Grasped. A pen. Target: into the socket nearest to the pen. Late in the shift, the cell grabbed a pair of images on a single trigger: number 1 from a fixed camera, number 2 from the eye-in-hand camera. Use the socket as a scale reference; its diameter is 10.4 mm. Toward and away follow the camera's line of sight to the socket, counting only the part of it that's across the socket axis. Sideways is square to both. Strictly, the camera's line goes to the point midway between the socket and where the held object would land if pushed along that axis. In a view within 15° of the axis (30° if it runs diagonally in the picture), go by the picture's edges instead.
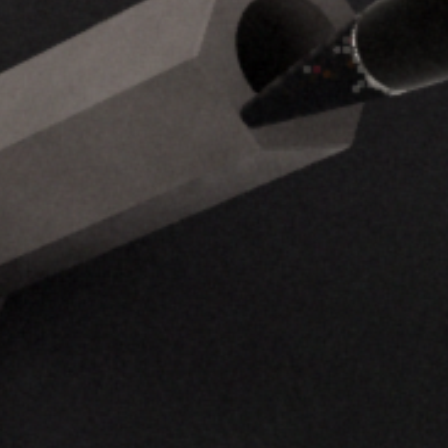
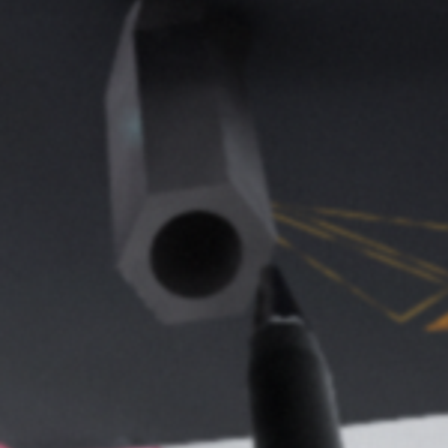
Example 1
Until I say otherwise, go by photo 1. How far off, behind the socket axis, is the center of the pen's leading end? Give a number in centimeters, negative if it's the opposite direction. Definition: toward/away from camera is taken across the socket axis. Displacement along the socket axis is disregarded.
-0.8
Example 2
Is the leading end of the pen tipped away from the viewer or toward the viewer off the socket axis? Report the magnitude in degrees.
0°
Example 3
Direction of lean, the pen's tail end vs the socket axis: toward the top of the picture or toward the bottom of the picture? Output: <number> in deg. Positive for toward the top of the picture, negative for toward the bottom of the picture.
+1
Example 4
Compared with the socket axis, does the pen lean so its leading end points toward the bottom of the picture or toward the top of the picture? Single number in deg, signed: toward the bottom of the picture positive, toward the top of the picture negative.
+1
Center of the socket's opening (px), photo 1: x=289, y=52
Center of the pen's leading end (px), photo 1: x=250, y=115
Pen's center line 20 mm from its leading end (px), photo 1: x=393, y=46
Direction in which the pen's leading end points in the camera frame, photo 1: [-0.54, 0.26, 0.80]
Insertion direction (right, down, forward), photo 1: [-0.54, 0.25, 0.80]
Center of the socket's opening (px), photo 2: x=196, y=255
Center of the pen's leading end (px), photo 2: x=269, y=273
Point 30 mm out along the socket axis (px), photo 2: x=210, y=370
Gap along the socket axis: 0.2 cm
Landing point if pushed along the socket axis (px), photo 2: x=268, y=266
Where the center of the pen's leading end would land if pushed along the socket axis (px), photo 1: x=238, y=121
